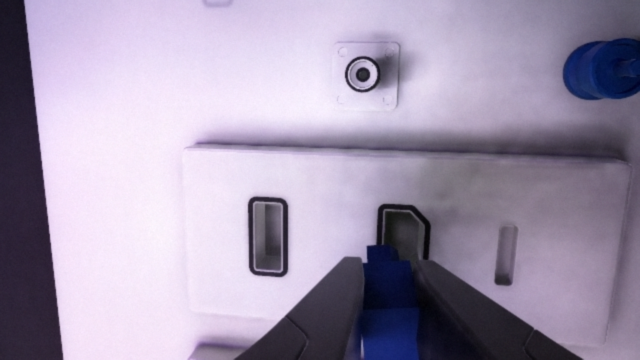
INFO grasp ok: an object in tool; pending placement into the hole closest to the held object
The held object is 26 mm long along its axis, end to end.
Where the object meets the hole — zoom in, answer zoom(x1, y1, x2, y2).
zoom(270, 160, 460, 350)
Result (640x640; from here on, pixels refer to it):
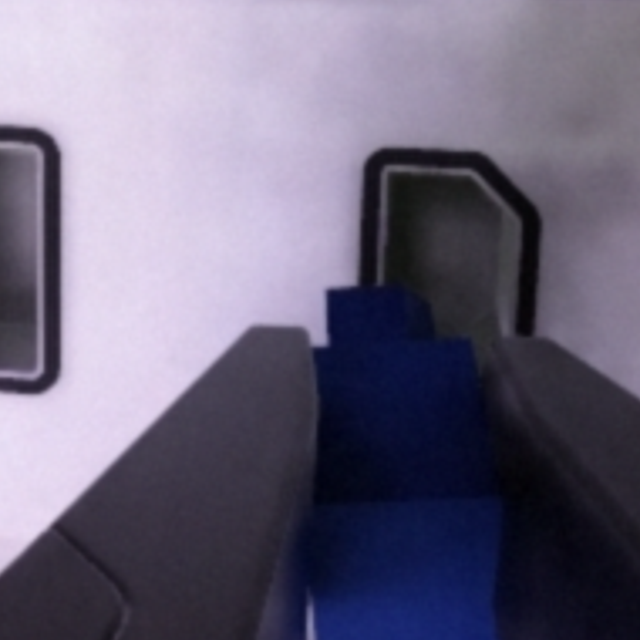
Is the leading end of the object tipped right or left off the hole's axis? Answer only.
Left
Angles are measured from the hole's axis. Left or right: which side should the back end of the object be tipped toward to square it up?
Left
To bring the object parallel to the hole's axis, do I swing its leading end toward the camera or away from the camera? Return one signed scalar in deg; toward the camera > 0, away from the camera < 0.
-15
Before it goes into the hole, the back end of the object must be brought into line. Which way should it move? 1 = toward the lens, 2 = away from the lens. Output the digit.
1
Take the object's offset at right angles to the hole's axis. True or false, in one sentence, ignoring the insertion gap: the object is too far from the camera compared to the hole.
True, it is too far from the camera.
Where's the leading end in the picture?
[382, 372]
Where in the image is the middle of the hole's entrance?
[446, 287]
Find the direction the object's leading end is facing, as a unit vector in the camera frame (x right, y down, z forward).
[0.06, -0.44, 0.89]
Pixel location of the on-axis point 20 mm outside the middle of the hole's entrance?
[458, 387]
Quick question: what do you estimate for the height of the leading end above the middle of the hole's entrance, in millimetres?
3.6
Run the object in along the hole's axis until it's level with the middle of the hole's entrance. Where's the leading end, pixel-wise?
[382, 355]
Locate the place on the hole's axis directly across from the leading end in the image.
[448, 302]
